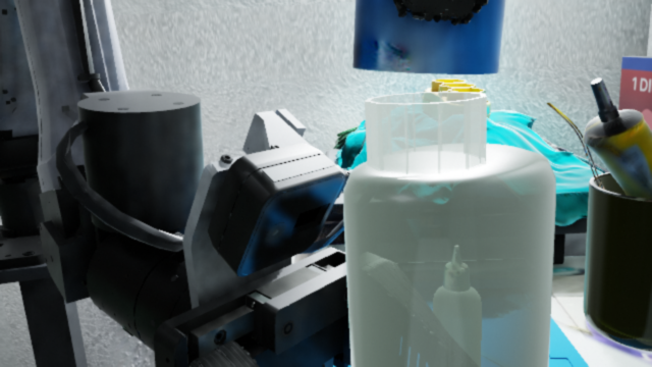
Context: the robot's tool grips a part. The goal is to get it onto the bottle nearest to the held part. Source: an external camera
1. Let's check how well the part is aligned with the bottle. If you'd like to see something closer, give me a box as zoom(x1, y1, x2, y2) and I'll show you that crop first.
zoom(300, 0, 550, 250)
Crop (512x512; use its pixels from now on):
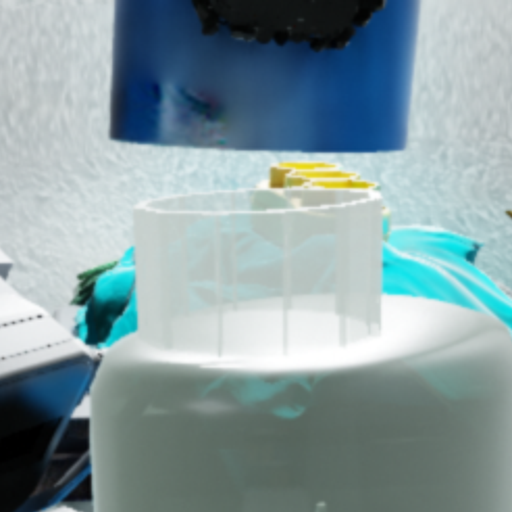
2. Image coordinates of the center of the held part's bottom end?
x=254, y=142
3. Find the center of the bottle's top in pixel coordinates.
x=255, y=199
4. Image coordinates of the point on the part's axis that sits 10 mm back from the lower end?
x=259, y=63
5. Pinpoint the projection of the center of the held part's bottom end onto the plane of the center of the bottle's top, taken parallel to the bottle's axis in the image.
x=255, y=199
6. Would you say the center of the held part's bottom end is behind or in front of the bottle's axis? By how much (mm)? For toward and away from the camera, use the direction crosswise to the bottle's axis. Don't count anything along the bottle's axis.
Unclear from this view: probably between 8.0 mm in front and 5.0 mm behind. A closer look or another angle would help.
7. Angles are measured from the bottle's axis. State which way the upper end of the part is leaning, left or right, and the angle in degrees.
Right, 4.8 degrees
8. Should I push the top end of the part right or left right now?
Left
